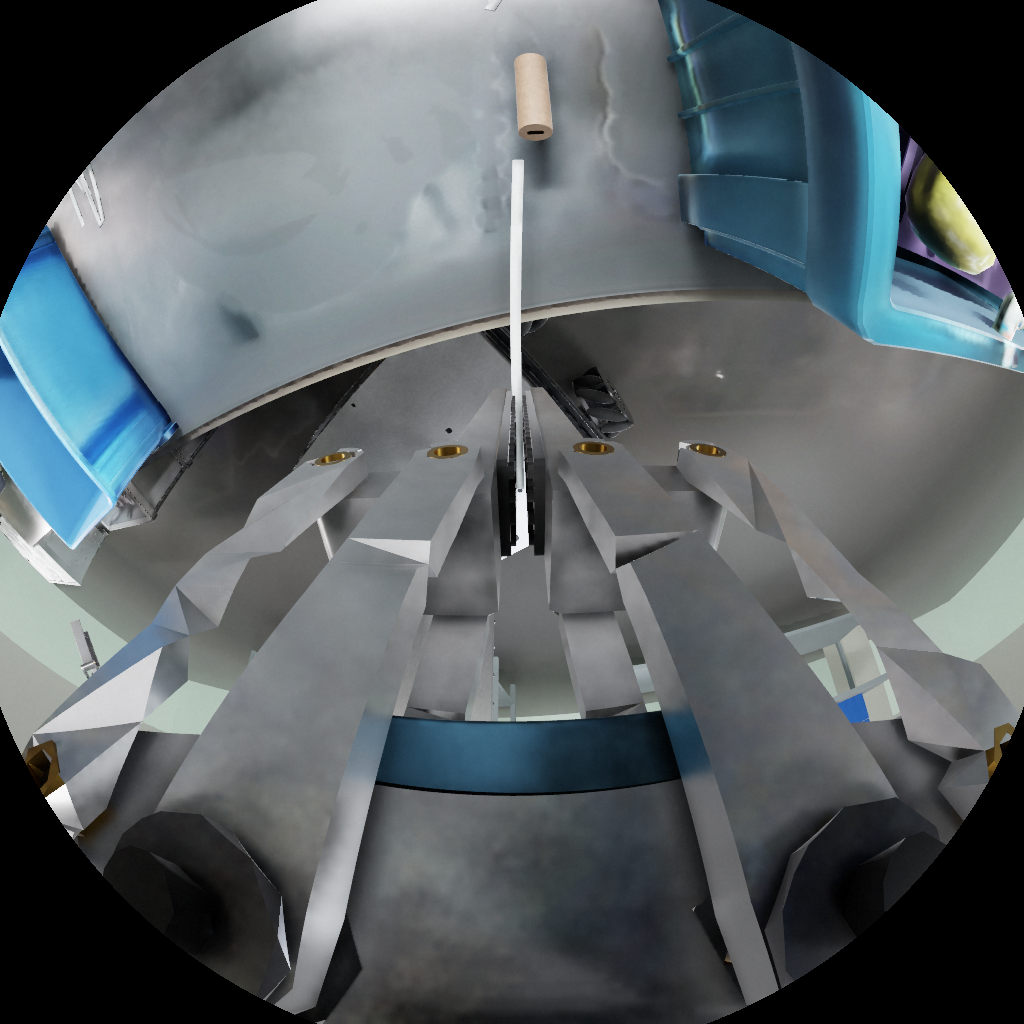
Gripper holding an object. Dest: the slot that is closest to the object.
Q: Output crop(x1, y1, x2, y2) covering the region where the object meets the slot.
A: crop(450, 120, 580, 250)
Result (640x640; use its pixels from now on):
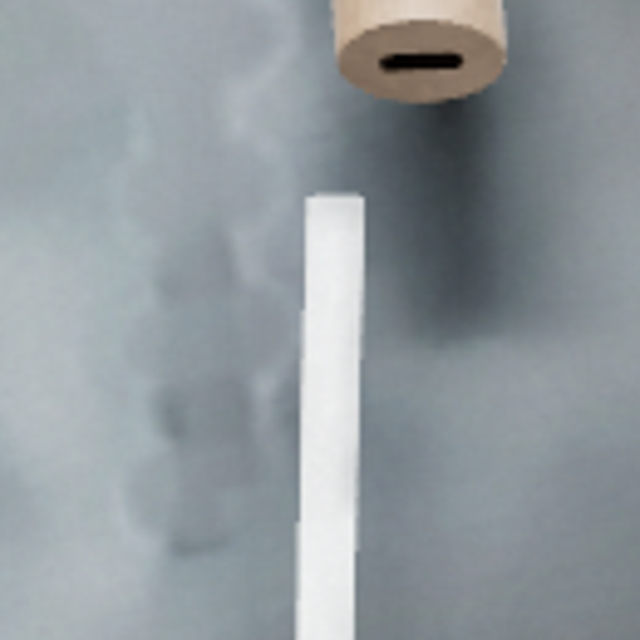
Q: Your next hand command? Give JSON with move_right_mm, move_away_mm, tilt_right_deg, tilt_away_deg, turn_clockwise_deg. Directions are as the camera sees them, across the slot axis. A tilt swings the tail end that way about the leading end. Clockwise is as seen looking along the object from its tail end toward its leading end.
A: {"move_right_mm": 5.6, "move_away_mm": -4.4, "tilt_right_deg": 2, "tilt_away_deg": -16, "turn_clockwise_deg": 0}
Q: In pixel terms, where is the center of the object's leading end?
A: [335, 197]
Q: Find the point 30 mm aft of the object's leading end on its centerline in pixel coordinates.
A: [340, 625]
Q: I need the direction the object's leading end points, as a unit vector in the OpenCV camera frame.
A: [-0.01, -0.79, -0.61]
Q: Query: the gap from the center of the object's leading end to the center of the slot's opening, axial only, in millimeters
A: 8 mm
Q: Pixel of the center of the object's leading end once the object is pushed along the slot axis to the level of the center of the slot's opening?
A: [331, 99]
